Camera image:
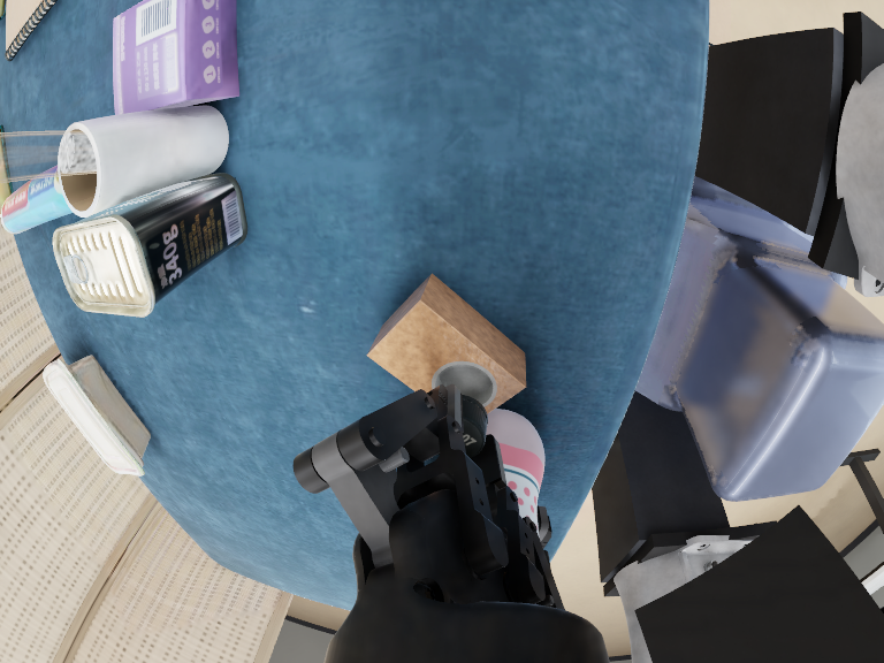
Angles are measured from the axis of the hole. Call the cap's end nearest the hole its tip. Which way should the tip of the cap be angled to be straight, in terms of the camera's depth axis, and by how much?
Toward the camera, 9°
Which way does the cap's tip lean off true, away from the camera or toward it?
Away
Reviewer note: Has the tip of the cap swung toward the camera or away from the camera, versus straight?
The tip has swung 9° away from the camera.
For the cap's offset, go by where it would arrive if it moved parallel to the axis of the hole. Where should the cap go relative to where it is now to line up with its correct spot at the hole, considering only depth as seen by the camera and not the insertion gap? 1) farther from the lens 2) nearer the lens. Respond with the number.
2
